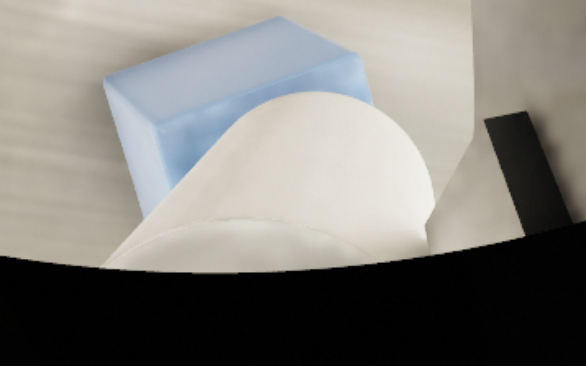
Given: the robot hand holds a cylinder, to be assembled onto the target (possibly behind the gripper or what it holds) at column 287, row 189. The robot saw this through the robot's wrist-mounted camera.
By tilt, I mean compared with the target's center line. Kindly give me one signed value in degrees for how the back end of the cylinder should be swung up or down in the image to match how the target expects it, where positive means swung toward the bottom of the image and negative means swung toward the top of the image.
+8°
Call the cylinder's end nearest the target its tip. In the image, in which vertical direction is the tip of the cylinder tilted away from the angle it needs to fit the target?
Down
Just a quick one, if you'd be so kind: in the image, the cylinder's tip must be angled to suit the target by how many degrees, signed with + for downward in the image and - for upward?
-8°
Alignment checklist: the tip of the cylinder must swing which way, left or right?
left
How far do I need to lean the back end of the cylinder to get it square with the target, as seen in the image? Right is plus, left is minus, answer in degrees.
24°
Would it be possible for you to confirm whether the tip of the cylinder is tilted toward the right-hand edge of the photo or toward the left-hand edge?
It is tilted toward the right-hand edge.
